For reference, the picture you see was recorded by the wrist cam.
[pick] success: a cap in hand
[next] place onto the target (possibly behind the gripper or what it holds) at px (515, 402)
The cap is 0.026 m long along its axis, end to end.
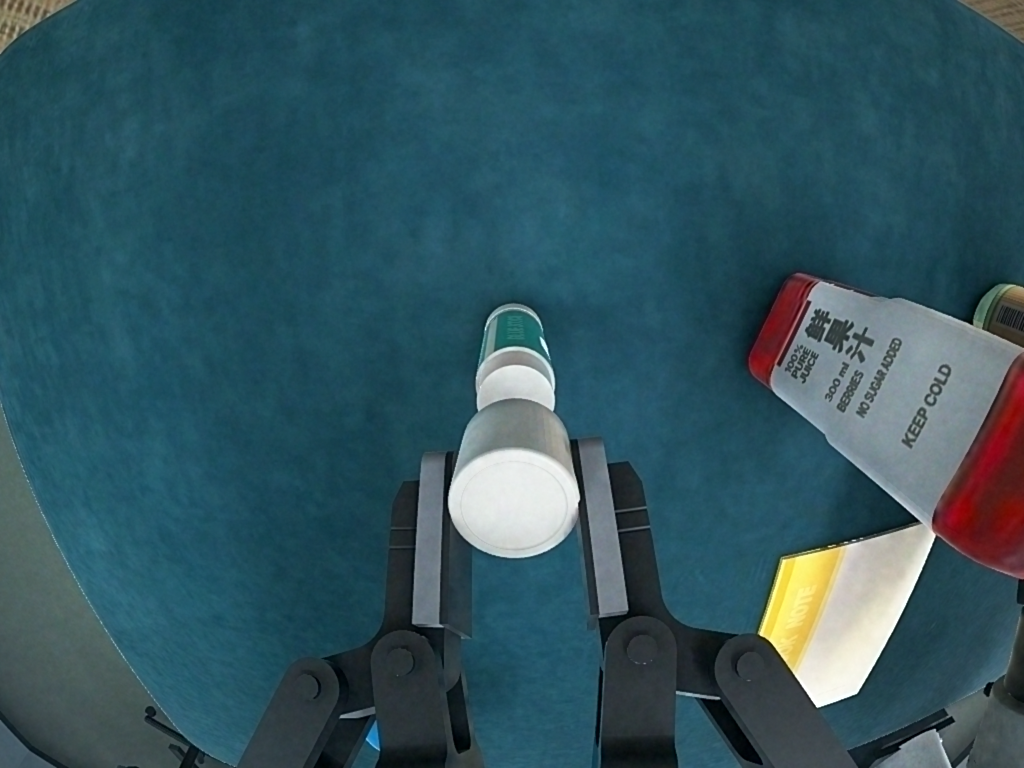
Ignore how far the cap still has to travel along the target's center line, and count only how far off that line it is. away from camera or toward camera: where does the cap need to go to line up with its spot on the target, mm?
toward camera, 1.5 mm
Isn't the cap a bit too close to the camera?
No
